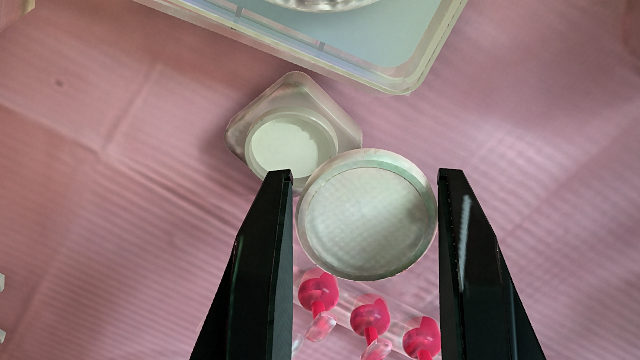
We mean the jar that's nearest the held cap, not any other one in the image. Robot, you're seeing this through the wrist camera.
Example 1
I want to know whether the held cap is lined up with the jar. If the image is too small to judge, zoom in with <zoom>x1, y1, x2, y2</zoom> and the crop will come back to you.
<zoom>180, 0, 540, 360</zoom>
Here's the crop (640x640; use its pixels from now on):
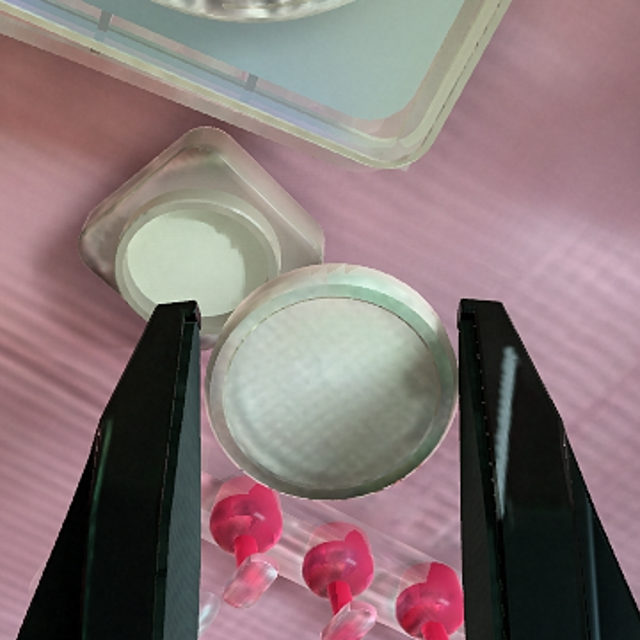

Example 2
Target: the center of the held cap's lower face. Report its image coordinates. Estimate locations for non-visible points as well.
[331, 376]

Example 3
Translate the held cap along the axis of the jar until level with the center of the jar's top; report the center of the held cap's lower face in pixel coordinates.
[331, 250]

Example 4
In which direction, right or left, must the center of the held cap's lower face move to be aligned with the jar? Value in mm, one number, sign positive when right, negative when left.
-20

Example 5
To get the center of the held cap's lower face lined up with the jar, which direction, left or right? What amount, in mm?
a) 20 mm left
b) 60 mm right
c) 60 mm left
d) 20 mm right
a

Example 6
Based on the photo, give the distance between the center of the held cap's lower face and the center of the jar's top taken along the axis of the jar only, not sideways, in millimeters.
31 mm

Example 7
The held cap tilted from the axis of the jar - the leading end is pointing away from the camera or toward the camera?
Away

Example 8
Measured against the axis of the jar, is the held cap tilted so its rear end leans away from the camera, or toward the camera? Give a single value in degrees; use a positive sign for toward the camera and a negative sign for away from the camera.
+16

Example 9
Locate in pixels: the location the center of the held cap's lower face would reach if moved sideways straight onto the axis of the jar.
[169, 397]

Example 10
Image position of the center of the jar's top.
[195, 271]

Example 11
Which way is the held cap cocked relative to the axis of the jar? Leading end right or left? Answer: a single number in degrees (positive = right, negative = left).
+2

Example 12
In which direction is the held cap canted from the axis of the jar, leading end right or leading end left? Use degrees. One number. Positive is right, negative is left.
+2

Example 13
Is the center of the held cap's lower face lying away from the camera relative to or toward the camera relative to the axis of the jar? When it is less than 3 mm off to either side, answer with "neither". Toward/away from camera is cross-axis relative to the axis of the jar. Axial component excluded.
Toward

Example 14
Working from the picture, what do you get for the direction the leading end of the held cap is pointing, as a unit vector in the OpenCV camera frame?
[0.07, -0.32, 0.94]

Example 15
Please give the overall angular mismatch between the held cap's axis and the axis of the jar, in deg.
16 deg
